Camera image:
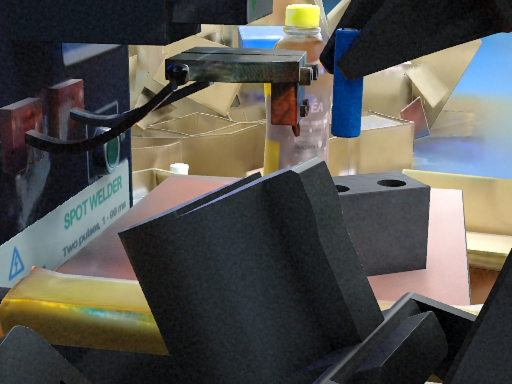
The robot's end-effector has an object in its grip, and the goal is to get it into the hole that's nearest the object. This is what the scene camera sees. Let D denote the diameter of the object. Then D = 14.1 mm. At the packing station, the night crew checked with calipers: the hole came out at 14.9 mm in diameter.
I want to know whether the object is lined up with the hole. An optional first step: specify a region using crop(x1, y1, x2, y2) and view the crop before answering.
crop(260, 30, 440, 210)
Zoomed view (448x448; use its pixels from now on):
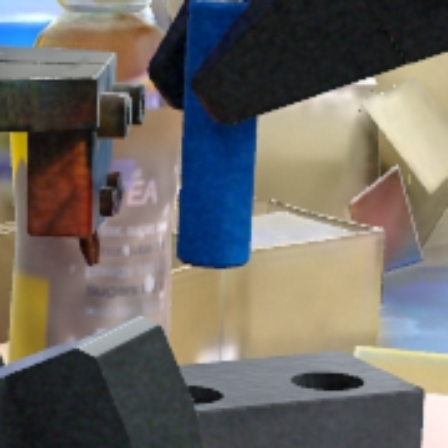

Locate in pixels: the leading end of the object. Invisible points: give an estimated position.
[212, 261]

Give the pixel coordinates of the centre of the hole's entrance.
[185, 394]

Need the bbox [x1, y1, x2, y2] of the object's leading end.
[176, 254, 249, 269]

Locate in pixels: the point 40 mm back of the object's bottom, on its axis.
[223, 53]

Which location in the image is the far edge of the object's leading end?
[212, 254]

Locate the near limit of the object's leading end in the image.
[212, 269]

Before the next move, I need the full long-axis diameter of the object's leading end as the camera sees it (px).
74 px

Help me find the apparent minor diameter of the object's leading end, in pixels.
15 px

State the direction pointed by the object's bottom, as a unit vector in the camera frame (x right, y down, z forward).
[-0.03, 0.96, 0.26]

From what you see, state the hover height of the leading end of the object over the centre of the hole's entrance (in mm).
29 mm

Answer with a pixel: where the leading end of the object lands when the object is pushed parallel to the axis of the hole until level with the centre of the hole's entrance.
[208, 405]

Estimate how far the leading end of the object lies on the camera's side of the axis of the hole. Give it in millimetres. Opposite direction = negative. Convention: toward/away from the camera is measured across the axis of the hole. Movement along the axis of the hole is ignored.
+7

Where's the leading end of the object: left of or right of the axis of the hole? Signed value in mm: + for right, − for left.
+5

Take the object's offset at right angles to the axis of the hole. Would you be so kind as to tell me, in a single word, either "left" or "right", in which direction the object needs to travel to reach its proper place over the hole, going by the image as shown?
left
